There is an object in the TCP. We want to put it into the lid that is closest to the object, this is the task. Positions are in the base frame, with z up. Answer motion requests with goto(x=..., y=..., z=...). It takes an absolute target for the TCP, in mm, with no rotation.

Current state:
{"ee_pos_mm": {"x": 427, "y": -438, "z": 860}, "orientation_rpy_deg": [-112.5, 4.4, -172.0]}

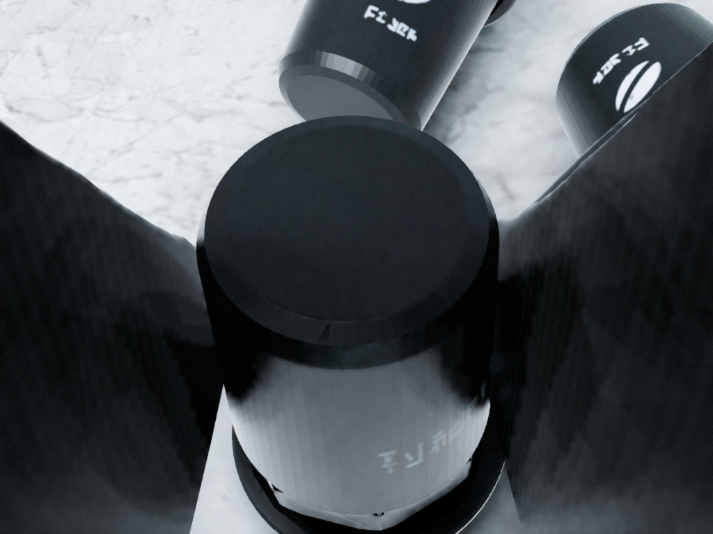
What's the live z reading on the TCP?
860 mm
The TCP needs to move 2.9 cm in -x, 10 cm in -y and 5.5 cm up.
goto(x=398, y=-538, z=915)
